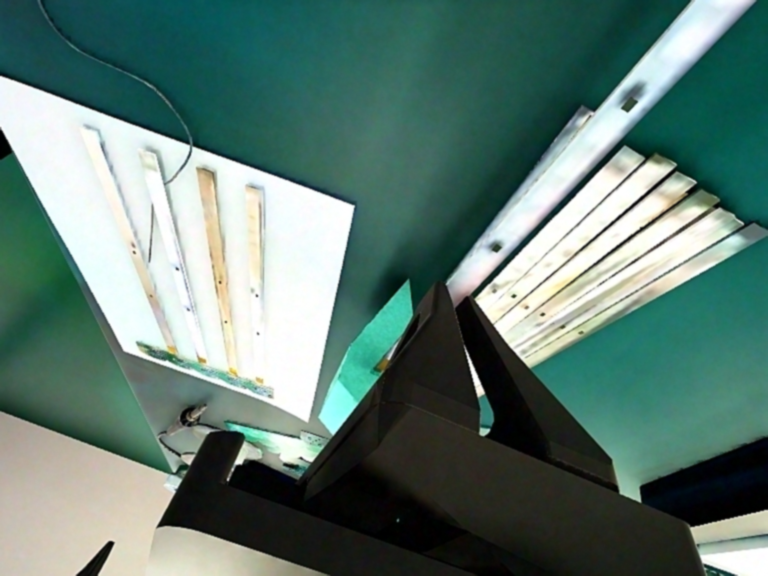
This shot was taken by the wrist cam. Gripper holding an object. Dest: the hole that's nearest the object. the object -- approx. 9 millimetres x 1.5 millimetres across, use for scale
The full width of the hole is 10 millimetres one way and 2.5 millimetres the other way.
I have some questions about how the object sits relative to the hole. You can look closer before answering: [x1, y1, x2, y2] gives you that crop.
[330, 320, 430, 420]
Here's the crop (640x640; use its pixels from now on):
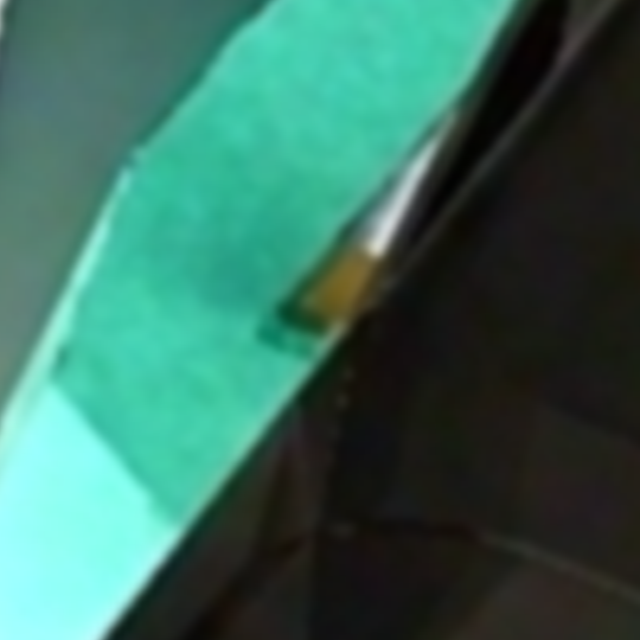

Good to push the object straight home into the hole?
No. Swing the object's rear end 5.8° left, pivoting on its leading end. Then guide it straight in.
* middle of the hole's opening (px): (321, 350)
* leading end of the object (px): (329, 334)
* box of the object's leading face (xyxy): [272, 304, 386, 365]
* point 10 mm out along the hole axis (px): (361, 293)
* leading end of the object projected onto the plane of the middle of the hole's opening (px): (321, 346)
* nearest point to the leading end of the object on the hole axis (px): (329, 338)
